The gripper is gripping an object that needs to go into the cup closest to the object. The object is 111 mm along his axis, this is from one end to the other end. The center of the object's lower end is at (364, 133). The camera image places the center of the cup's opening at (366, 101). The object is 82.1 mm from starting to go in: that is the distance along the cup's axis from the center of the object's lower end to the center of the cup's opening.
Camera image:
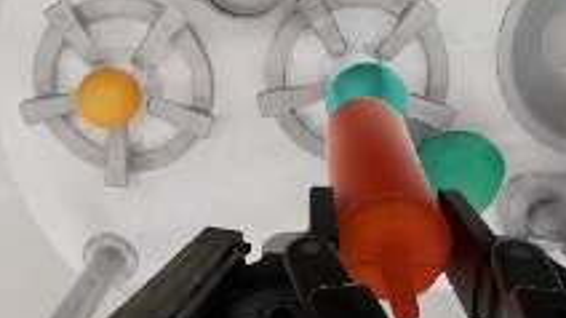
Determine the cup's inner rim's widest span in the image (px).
79 px
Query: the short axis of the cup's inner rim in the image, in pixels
75 px
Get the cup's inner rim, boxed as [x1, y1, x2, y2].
[327, 63, 406, 139]
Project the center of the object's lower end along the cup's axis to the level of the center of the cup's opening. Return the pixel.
(350, 92)
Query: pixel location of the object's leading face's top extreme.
(366, 95)
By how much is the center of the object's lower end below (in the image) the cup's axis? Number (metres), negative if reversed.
-0.005
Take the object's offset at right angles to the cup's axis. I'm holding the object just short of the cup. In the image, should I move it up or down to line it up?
down
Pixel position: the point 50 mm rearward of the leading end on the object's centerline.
(377, 189)
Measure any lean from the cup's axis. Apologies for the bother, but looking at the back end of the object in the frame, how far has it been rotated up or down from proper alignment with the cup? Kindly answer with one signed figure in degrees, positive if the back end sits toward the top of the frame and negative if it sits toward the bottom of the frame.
-6°
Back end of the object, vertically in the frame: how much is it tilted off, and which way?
6°, down
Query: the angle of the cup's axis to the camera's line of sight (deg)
15°
